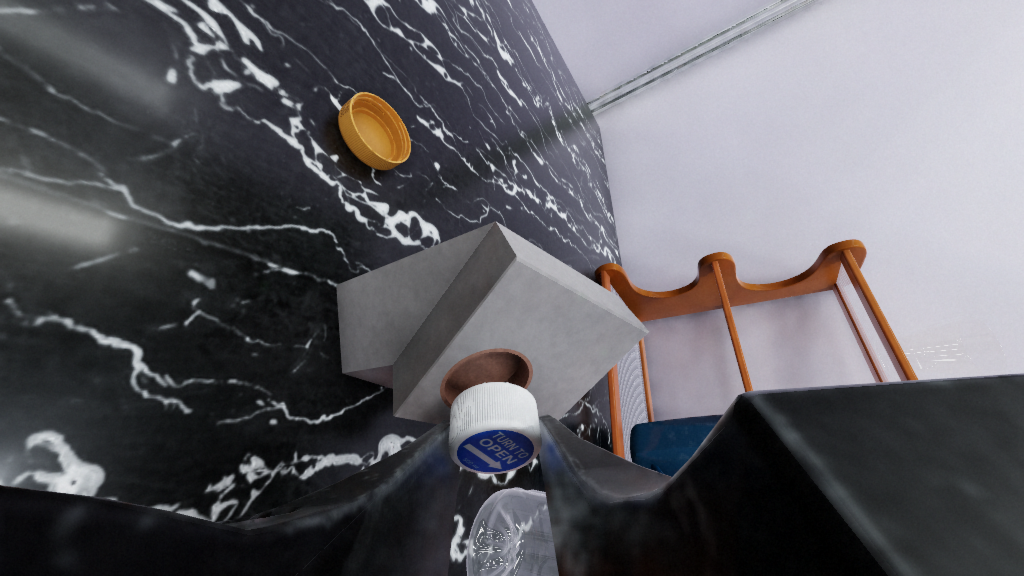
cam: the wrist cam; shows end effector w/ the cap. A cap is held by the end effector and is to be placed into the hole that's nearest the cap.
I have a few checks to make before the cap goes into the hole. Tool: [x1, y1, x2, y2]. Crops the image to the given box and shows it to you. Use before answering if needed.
[390, 310, 540, 460]
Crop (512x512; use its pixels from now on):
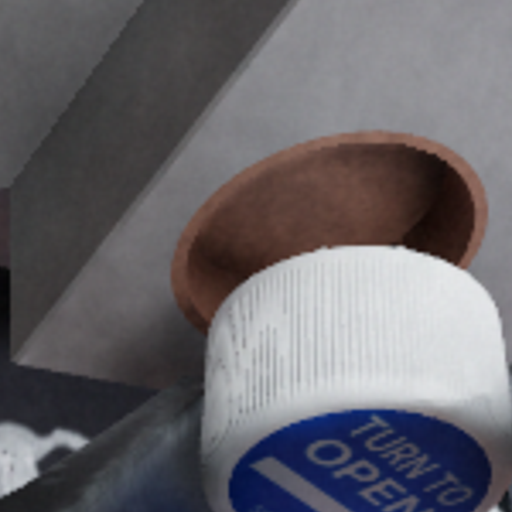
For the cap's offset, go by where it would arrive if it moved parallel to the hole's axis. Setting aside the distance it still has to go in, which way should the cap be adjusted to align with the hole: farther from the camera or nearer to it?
Nearer
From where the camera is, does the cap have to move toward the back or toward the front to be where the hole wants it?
front
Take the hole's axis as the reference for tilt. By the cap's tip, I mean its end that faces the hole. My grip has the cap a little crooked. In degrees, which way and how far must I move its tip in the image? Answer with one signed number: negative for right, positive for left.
12°
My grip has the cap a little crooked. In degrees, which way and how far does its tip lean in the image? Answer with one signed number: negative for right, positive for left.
-12°
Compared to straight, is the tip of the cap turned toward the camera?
No
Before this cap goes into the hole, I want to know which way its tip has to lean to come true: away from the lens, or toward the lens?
Toward the lens
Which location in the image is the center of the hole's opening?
(335, 250)
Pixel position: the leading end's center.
(355, 340)
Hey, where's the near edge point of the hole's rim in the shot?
(306, 152)
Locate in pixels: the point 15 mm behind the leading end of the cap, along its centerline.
(360, 478)
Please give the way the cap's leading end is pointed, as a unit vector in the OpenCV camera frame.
[-0.08, -0.57, 0.82]
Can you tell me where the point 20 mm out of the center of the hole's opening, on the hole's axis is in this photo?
(384, 418)
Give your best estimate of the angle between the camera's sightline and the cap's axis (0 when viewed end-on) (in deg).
54 degrees
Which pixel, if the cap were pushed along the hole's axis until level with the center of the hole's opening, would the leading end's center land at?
(339, 287)
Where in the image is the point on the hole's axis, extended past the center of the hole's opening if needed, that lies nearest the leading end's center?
(350, 303)
